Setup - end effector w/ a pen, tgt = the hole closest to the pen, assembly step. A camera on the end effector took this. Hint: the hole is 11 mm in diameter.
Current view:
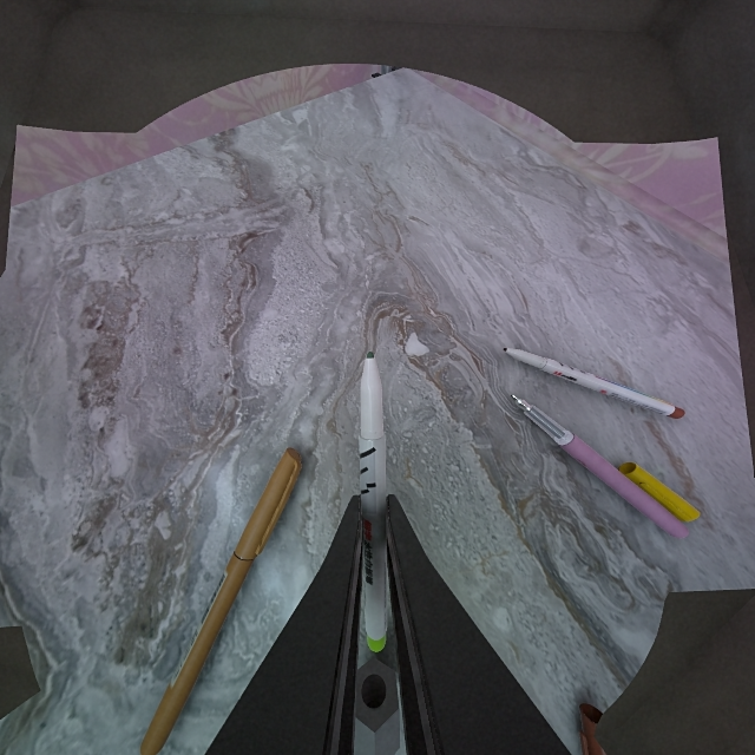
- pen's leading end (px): [376, 639]
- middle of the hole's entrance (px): [373, 690]
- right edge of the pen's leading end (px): [386, 639]
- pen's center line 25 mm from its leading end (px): [375, 594]
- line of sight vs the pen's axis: 30.2 deg
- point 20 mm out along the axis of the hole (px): [373, 642]
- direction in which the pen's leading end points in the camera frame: [0.02, 0.99, 0.17]
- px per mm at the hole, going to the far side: 3.1
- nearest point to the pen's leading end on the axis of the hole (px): [373, 646]
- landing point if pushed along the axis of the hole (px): [377, 681]

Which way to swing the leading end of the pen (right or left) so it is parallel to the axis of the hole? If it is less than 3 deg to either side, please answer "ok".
ok

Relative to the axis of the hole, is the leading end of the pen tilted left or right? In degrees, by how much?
0.5 deg right

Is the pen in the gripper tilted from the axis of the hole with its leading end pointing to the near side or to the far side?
far side

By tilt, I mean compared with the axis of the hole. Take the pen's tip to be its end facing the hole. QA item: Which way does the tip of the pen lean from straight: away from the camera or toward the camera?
The tip leans 12.3° away from the camera.

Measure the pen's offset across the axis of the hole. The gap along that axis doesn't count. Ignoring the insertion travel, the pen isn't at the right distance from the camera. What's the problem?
It's too far from the camera.

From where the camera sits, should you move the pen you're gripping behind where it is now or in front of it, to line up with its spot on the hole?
In front

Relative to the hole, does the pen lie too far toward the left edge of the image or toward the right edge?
It lies too far toward the right edge.

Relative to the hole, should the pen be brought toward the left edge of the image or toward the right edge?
It should be brought toward the left edge.
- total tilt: 12.3 deg
